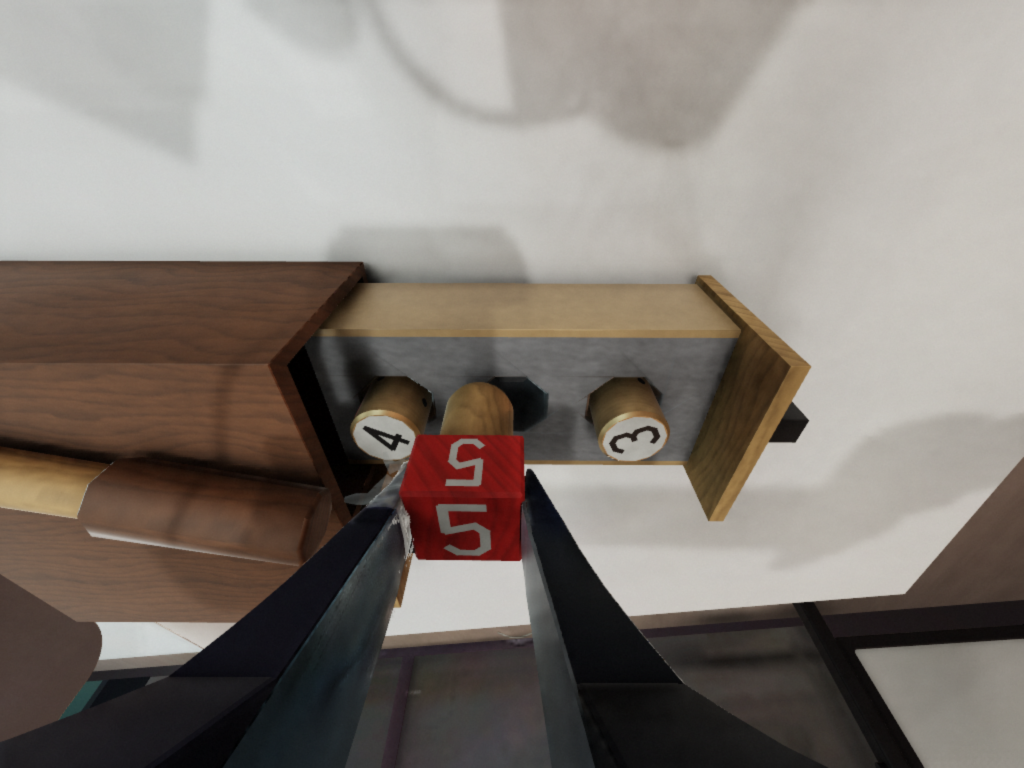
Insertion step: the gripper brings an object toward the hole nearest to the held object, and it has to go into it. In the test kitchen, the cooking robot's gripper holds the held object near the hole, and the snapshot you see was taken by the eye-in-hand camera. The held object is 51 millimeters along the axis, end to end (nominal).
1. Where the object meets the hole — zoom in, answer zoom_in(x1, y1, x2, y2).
zoom_in(340, 280, 640, 580)
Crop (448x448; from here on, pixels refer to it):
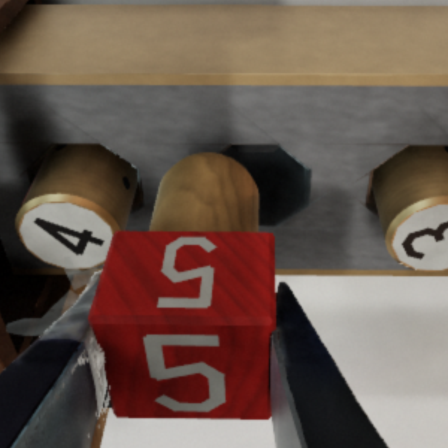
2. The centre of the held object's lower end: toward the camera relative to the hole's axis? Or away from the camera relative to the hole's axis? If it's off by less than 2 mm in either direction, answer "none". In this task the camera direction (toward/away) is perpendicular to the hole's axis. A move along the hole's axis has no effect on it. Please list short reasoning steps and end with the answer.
Leading end at [210, 186], hole at [254, 188]
Gap along the axis ≈ 7.4 mm
Pushed straight in, it lands at [212, 167]
Its miss has a component of 18.5 px toward the camera
Scale that way ≈ 3.0 px/mm
Offset = 18.5 / 3.0 = 6.2 mm
=> toward
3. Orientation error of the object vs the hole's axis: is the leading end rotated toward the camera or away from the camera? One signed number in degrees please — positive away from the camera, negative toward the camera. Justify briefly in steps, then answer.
If it were straight, the object would be seen about 40° from end-on
It's seen about 40° from end-on
Its rear end leans 40 - 40 = 0°
=> 0
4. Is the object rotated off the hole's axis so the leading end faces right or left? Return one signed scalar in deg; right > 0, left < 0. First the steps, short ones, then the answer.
Leading end at [210, 186]
50 mm back along its center line: [187, 370]
If it were straight, that would be at [189, 371]
The difference has a component of 1.9 px left
At about 5.77 px/mm, that's 1.9 / 5.77 = 0.3 mm
Its rear end leans asin(0.3 / 50) = 0° that way
=> 0
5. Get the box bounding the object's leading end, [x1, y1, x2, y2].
[164, 150, 255, 220]
